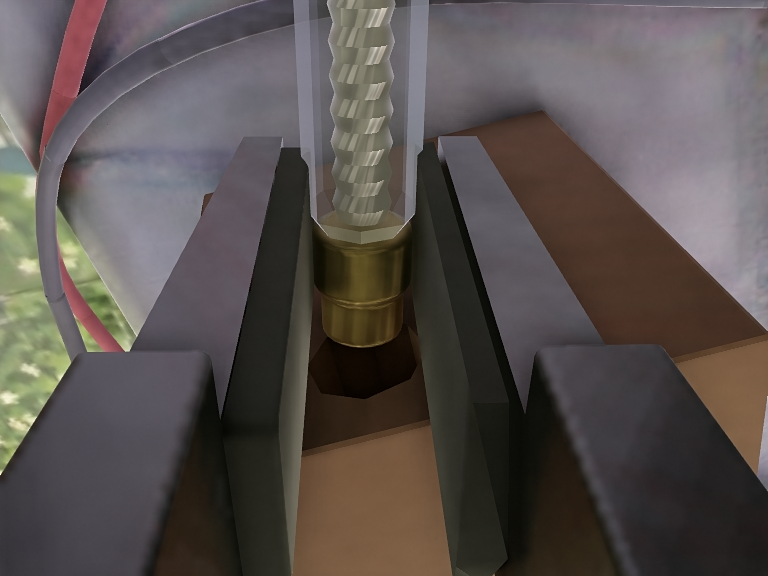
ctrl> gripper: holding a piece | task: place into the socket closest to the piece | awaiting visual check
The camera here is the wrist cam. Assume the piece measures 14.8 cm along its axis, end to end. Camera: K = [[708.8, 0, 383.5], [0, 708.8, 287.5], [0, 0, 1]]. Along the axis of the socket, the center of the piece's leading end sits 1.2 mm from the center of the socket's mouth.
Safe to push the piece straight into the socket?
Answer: No. Swing the piece's tail end 13 deg left, pivoting on its leading end. Move the piece 3.4 mm toward the camera. Then guide it straight in.
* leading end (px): (362, 330)
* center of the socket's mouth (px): (365, 357)
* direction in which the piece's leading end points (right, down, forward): [-0.01, 0.86, 0.50]
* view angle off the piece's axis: 56 deg
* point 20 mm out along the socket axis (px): (321, 200)
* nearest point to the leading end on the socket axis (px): (363, 349)
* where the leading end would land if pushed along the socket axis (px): (364, 338)
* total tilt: 13 deg
